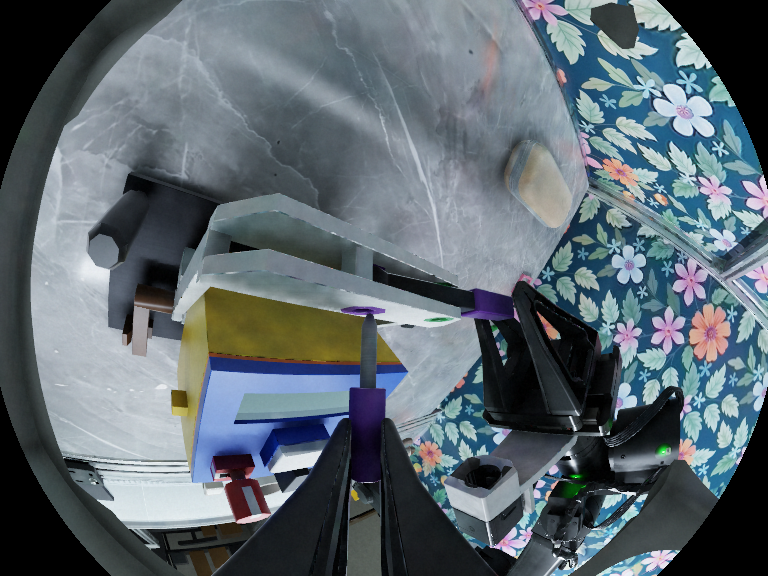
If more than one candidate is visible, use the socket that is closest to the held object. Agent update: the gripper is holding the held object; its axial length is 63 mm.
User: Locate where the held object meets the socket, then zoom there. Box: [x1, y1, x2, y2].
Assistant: [340, 290, 440, 390]
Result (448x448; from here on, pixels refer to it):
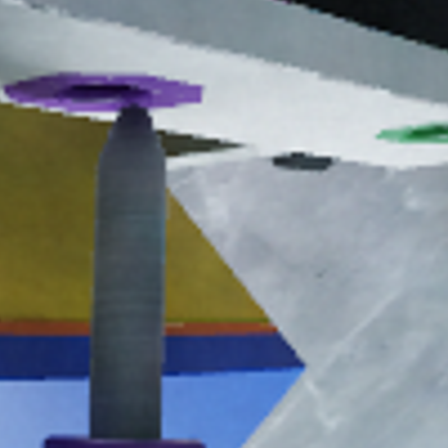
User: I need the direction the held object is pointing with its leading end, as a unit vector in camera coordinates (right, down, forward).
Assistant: [0.02, -0.94, 0.33]
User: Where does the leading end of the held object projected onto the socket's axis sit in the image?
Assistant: (104, 106)
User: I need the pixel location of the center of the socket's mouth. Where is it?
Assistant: (104, 94)
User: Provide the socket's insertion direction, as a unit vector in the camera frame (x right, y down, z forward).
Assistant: [-0.01, -0.96, 0.27]
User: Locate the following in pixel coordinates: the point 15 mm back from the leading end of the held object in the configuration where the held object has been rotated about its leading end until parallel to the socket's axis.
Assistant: (133, 282)
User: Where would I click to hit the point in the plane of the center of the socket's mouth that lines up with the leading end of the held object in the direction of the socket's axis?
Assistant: (134, 94)
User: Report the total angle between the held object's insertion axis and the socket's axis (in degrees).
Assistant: 4°
